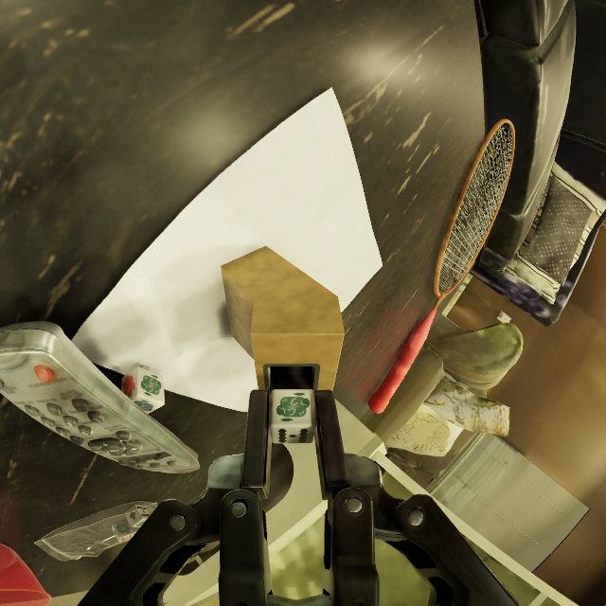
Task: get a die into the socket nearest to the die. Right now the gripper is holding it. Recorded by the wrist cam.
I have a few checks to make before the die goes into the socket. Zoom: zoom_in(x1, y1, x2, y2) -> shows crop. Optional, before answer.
zoom_in(240, 310, 380, 450)
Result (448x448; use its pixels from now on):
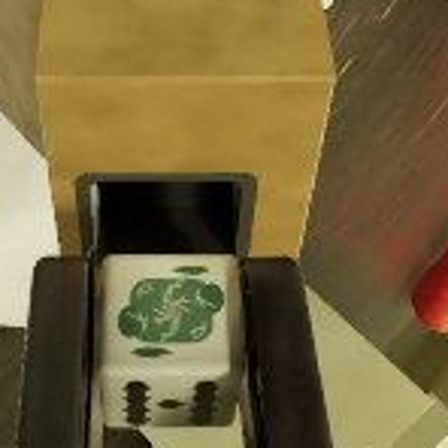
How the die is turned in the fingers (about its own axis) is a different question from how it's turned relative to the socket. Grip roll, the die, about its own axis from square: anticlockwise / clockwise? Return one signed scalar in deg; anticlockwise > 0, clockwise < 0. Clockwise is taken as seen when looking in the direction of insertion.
-1
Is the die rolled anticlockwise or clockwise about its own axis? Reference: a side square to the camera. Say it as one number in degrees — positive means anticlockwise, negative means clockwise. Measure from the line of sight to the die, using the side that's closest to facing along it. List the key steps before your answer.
Across its leading end, its midline runs from (103, 285) to (234, 285)
Square to the camera, that would run from (103, 286) to (234, 283)
So it's rolled about 2° clockwise
Final answer: -2
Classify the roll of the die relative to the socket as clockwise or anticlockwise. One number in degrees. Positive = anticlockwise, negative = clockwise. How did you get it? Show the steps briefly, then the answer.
Across its leading end, its midline runs from (103, 285) to (234, 285)
Matched to the socket, that would run from (103, 285) to (234, 284)
So it's rolled about 1° clockwise
Final answer: -1
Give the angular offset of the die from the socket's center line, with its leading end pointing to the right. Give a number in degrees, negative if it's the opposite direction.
0
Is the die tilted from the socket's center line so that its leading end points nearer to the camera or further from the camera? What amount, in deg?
Further, 2°
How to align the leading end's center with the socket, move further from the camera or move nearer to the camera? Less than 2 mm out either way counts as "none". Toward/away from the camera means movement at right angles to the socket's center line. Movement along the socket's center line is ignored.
Further
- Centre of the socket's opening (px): (166, 224)
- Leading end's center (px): (169, 285)
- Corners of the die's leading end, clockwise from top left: (102, 249), (240, 250), (229, 317), (105, 317)
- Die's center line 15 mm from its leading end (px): (172, 395)
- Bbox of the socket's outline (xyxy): [89, 181, 243, 261]
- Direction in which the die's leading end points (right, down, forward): [-0.04, -0.66, 0.75]
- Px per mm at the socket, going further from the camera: 4.1
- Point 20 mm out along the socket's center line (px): (168, 357)
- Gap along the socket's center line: 13.0 mm
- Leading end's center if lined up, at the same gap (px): (167, 308)
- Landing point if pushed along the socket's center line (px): (167, 199)
